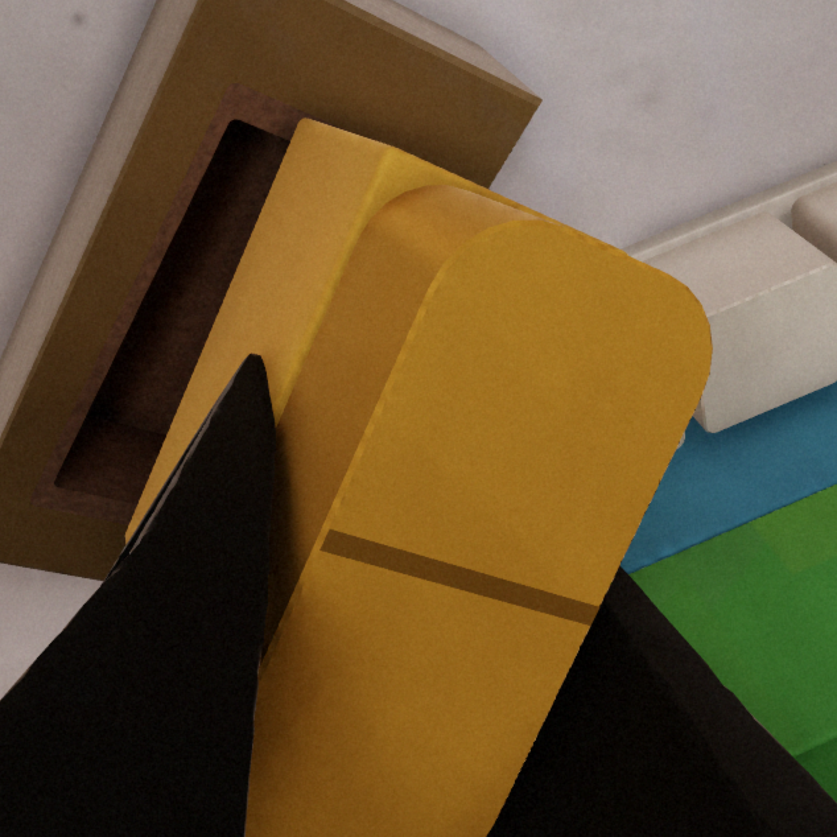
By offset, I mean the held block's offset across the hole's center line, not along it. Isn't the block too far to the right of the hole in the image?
Yes
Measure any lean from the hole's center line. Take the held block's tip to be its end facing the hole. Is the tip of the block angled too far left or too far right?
Too far left
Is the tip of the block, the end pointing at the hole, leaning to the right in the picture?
No
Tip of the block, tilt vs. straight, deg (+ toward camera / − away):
-16°
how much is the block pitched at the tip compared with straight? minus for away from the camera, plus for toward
-16°
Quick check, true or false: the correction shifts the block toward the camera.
False
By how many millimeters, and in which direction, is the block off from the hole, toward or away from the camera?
0.7 mm toward the camera
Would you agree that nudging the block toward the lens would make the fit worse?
Yes
